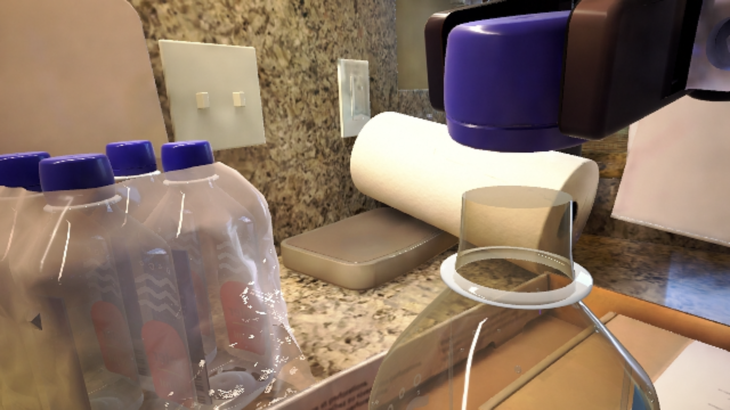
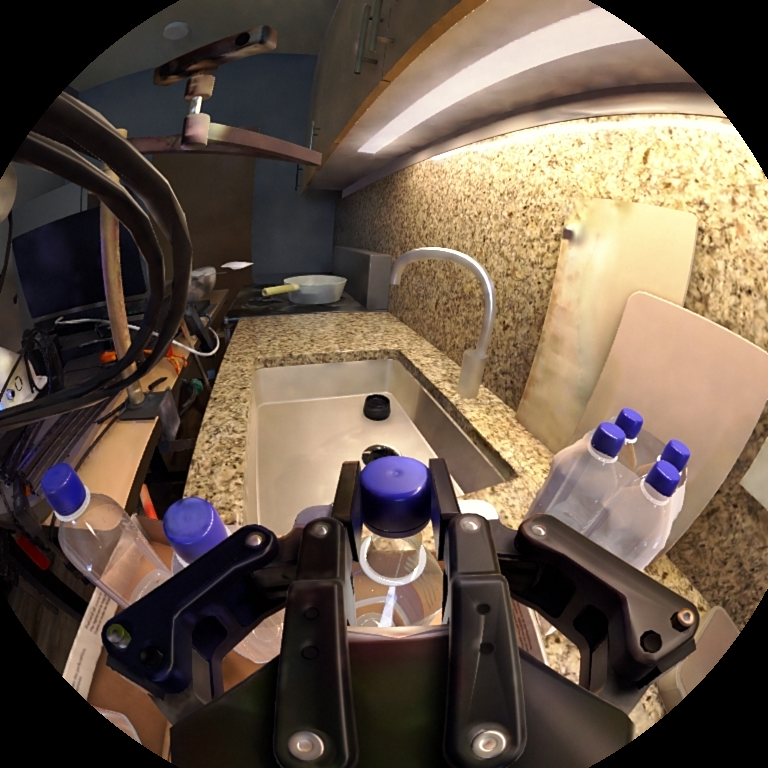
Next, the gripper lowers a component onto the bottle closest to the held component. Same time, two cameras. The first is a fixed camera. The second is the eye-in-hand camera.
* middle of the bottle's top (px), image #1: [514, 195]
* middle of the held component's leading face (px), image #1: [519, 131]
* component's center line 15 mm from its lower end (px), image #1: [522, 55]
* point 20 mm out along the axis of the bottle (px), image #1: [518, 103]
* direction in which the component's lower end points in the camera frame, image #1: [0.11, 0.90, 0.42]
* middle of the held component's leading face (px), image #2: [396, 514]
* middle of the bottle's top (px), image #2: [397, 536]
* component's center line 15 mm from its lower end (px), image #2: [395, 487]
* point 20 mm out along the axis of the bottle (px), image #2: [402, 509]
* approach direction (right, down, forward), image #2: [-0.08, 0.88, 0.46]
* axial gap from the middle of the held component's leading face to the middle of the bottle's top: 14.4 mm
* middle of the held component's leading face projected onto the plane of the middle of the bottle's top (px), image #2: [392, 533]
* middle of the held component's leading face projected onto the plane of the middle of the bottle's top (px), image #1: [517, 197]
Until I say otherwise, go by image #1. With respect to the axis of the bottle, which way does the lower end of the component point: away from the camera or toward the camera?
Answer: away
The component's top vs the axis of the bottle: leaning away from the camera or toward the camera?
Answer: toward
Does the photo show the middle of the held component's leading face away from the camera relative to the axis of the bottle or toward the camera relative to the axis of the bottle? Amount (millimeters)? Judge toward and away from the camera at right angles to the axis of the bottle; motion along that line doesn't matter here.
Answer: 2.7 mm toward
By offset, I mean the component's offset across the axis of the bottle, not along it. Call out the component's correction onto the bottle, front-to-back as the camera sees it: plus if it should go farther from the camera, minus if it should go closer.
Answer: +2.7 mm
